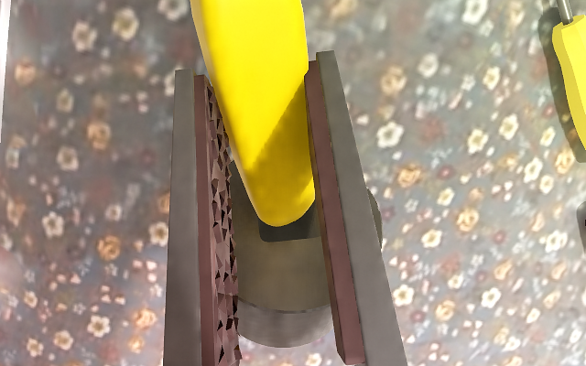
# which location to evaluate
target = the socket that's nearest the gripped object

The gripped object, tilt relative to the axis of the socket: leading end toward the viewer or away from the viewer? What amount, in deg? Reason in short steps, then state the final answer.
If it were straight, the gripped object would be seen about 32° from end-on
It's seen about 35° from end-on
Its tail end leans 35 - 32 = 3° away from the viewer, so its leading end points toward the viewer
Answer: toward, 3 degrees

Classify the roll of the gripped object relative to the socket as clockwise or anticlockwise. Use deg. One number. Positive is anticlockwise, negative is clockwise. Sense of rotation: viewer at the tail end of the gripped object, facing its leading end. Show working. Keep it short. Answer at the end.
Across its leading end, its midline runs from (262, 219) to (305, 201)
Matched to the socket, that would run from (261, 214) to (307, 206)
So it's rolled about 16° anticlockwise
Answer: 16

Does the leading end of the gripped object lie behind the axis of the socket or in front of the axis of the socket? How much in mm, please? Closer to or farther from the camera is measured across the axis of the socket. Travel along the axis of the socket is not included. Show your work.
Leading end at (284, 210), socket at (289, 217)
Gap along the axis ≈ 5.0 mm
Pushed straight in, it lands at (283, 218)
Its miss has a component of 2.4 px toward the viewer
Scale that way ≈ 2.8 px/mm
Offset = 2.4 / 2.8 = 0.9 mm
Answer: in front, 0.9 mm

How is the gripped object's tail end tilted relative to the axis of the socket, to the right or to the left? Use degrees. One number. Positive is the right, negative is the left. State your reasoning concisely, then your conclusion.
Leading end at (284, 210)
50 mm back along its center line: (256, 63)
If it were straight, that would be at (297, 72)
The difference has a component of 42.6 px to the left
At about 5.22 px/mm, that's 42.6 / 5.22 = 8.2 mm
Its tail end leans asin(8.2 / 50) = 9° that way, so its leading end points to the right
Answer: -9

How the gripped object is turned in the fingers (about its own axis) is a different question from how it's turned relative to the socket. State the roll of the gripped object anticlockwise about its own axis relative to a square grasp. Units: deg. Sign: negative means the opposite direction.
20

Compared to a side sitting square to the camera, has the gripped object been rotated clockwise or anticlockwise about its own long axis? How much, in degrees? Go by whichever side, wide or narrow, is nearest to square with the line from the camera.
anticlockwise, 15 degrees

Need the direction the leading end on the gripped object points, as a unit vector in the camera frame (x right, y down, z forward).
[0.09, 0.63, 0.77]

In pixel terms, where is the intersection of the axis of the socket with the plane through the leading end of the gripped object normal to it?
(290, 208)
